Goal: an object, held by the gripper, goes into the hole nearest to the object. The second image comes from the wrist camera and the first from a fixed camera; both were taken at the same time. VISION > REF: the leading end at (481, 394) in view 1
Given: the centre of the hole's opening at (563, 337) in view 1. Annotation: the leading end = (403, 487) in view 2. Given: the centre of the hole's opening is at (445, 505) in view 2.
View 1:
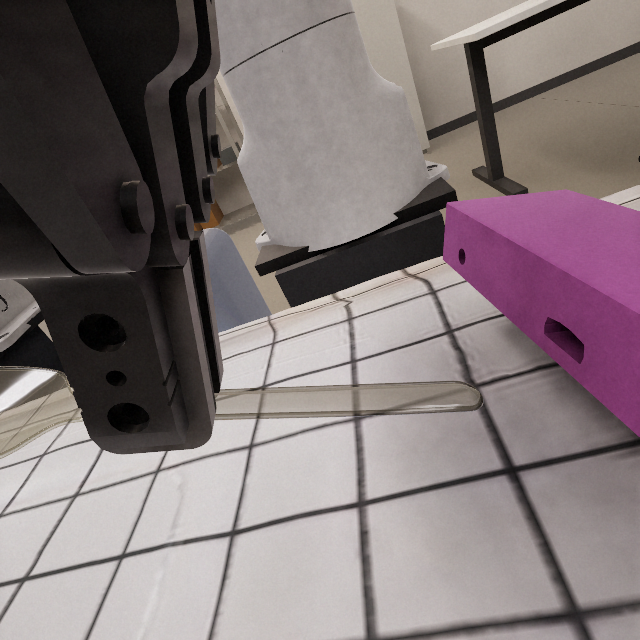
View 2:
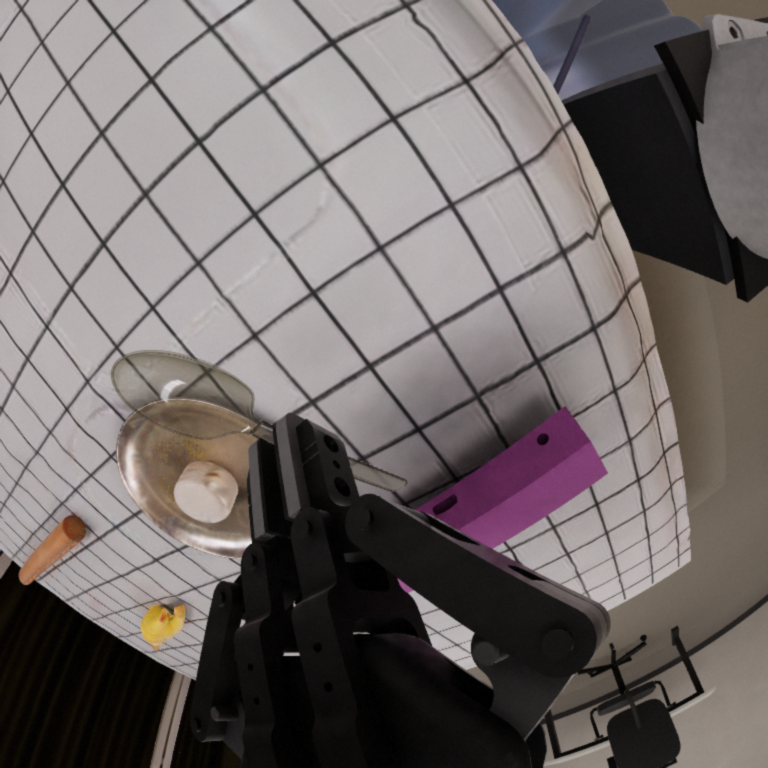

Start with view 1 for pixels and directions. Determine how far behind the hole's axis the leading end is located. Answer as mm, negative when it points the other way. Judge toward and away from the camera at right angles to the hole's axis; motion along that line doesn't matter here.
-1

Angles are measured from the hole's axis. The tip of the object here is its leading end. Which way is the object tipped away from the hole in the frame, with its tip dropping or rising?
dropping

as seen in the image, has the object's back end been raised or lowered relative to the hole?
it's been raised.

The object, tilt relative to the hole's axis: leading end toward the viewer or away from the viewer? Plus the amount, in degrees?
3.5° away
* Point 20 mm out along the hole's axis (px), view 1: (483, 348)
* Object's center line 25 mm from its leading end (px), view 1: (374, 399)
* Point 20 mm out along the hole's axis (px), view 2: (422, 494)
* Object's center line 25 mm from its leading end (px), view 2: (370, 475)
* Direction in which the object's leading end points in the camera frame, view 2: [0.60, 0.41, 0.69]
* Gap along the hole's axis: 23 mm
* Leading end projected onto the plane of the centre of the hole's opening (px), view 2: (429, 500)
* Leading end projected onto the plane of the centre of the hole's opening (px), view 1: (575, 380)
